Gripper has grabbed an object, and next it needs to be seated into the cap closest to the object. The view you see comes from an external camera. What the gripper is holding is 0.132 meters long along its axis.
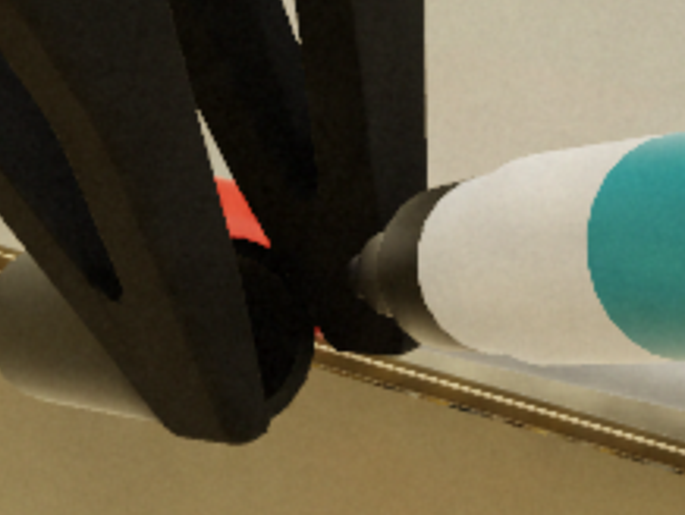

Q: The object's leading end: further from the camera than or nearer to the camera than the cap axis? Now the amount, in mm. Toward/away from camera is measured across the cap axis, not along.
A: Further, 1.0 mm
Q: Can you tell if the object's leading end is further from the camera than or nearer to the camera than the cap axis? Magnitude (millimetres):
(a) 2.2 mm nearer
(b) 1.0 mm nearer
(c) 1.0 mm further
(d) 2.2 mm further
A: c
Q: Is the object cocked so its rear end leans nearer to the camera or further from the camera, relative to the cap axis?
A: Nearer
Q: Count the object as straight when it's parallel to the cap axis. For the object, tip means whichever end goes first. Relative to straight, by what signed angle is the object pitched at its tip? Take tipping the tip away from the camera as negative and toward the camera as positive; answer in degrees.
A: -5°
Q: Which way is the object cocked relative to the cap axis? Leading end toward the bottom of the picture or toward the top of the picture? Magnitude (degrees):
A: Down, 3 degrees
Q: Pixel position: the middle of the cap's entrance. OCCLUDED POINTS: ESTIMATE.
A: (228,335)
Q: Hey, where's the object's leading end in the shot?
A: (357,277)
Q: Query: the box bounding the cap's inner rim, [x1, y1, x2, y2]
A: [155, 255, 299, 414]
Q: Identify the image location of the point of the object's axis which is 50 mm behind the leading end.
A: (642,251)
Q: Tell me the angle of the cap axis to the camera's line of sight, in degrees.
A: 26 degrees
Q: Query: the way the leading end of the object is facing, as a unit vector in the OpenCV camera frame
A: [-0.38, 0.08, 0.92]
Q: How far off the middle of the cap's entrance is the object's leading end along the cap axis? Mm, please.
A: 22.0 mm
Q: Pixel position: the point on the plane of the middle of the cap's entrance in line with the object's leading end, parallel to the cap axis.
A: (241,272)
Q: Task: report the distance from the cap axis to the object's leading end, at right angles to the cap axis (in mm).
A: 5.8 mm
